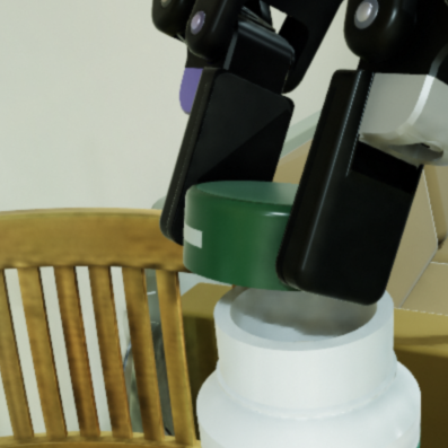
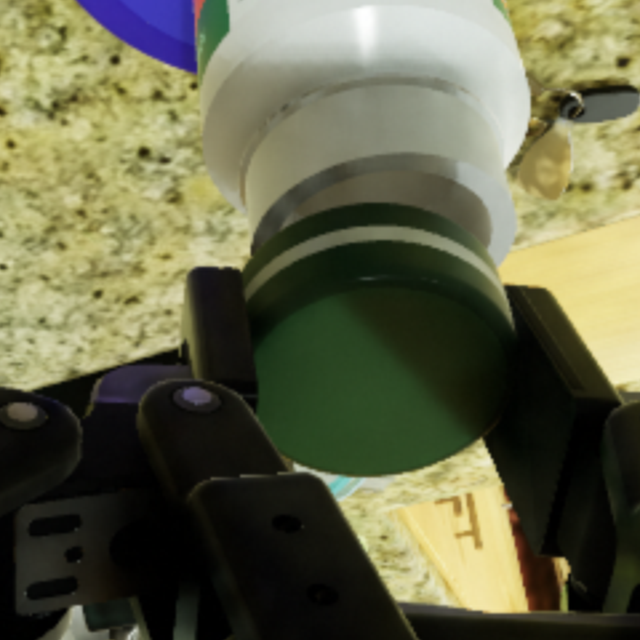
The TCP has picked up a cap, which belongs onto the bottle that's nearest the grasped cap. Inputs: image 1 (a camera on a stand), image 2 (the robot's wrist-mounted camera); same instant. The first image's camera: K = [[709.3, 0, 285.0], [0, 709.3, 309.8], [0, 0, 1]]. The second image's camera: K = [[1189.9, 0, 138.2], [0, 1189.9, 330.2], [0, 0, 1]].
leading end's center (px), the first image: (277, 266)
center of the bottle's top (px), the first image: (303, 305)
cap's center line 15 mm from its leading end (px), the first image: (282, 193)
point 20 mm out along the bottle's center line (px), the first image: (298, 215)
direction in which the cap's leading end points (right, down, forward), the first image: [-0.08, 0.96, 0.28]
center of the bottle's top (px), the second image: (381, 245)
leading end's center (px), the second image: (364, 313)
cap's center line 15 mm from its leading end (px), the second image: (374, 386)
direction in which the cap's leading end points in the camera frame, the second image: [0.05, -0.66, 0.75]
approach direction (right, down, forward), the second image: [-0.01, -0.81, 0.59]
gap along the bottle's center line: 0.9 cm
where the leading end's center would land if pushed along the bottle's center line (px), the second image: (356, 262)
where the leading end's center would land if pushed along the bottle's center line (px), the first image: (279, 306)
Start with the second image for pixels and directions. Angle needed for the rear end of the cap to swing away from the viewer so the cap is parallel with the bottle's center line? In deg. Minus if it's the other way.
+13
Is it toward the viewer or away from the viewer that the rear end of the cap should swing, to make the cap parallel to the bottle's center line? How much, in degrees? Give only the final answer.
away, 13 degrees
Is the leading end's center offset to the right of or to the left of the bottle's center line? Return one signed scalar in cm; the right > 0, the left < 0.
-0.4
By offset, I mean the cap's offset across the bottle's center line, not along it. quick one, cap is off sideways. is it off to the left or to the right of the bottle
to the left
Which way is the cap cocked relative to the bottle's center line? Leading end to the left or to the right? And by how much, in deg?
0 degrees
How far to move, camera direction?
3 mm toward the camera.
